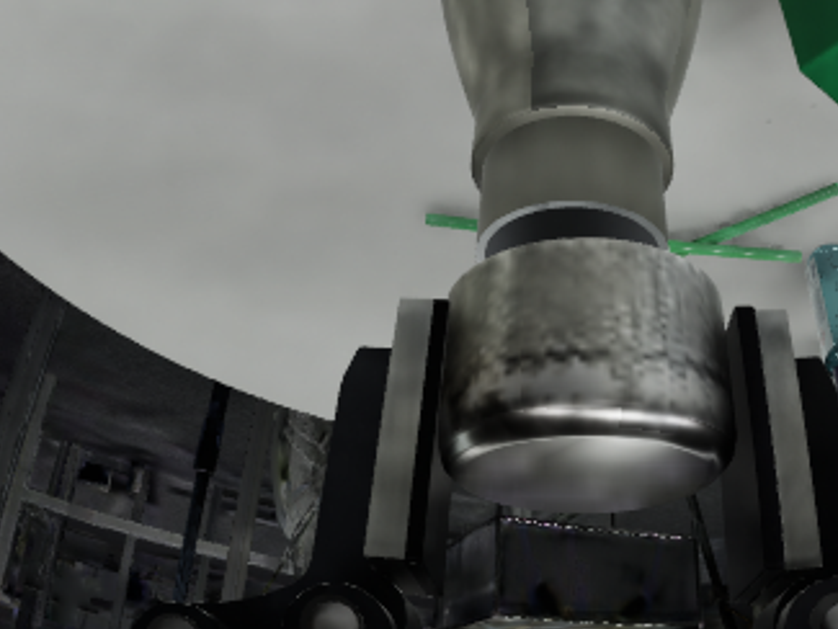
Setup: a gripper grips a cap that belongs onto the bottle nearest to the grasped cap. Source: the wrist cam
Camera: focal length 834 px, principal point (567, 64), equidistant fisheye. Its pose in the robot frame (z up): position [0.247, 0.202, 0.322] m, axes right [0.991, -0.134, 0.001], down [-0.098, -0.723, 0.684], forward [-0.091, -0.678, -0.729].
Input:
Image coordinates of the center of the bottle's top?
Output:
(572, 259)
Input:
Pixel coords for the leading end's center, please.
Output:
(583, 307)
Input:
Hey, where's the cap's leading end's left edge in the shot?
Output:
(448, 306)
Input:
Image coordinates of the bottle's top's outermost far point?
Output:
(573, 308)
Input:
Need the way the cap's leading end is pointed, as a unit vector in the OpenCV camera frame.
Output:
[0.00, -0.68, 0.73]
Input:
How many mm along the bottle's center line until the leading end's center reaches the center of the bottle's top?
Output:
15.5 mm
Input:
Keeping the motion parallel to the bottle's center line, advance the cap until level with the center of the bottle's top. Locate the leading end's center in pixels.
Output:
(582, 221)
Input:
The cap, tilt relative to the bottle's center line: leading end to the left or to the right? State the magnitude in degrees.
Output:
0°
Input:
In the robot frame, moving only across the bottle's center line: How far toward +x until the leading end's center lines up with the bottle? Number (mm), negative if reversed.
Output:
-2.9
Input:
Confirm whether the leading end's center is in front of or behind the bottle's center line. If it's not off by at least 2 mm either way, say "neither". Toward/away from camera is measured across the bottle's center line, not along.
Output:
In front
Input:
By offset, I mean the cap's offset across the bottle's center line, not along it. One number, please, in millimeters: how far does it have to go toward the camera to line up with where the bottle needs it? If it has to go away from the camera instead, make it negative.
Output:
-10.8 mm
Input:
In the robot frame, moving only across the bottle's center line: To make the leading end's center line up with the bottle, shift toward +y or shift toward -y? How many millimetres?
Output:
-y, 10.5 mm
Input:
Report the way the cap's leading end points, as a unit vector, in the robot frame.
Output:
[0.00, -0.01, -1.00]
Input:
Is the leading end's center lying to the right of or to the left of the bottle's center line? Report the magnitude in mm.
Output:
Right, 1.7 mm
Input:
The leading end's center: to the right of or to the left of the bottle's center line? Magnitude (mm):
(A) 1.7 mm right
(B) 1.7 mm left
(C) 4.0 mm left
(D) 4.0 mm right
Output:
A
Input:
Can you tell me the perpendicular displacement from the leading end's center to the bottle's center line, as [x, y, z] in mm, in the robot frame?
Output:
[-2.9, -10.5, 0.0]
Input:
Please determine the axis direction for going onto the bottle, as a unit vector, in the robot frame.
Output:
[0.00, 0.00, -1.00]
